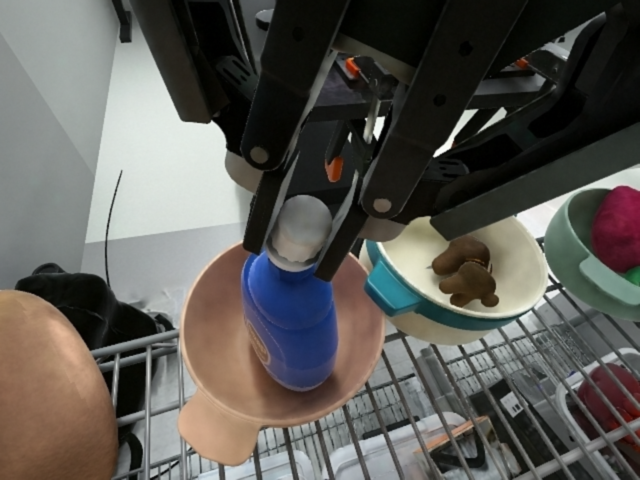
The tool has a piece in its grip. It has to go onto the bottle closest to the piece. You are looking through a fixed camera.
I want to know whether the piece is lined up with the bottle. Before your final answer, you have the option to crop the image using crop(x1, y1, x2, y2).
crop(250, 160, 390, 300)
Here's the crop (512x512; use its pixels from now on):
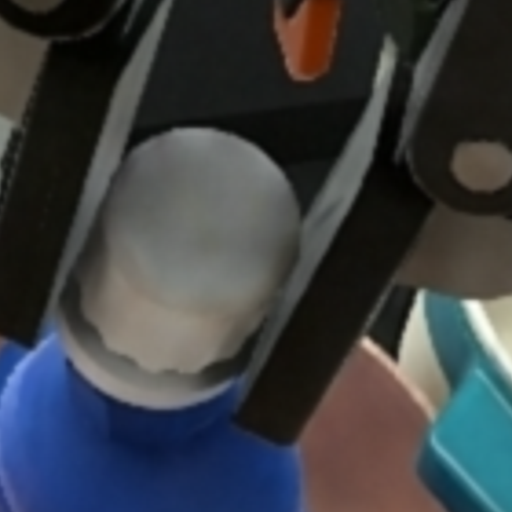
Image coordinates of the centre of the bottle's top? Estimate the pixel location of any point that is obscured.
(147, 338)
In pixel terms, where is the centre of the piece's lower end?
(160, 304)
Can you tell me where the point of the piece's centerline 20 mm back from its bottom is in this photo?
(197, 236)
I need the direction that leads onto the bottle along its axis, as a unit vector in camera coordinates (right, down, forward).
[-0.07, 0.62, 0.78]
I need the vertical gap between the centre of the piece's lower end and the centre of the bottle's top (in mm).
7.7 mm
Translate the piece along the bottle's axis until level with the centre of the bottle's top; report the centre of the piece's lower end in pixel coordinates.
(160, 343)
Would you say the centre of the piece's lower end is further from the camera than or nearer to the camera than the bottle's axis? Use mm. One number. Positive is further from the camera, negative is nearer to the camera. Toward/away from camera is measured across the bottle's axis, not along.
-0.8
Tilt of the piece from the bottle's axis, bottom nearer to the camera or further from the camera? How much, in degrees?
Further, 18°
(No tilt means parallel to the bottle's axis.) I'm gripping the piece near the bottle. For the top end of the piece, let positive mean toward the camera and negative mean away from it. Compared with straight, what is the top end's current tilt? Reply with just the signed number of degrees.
18
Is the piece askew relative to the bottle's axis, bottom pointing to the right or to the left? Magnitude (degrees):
Left, 10°
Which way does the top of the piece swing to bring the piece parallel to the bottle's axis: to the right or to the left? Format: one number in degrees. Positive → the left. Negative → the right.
10
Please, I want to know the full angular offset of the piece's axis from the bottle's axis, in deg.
20°
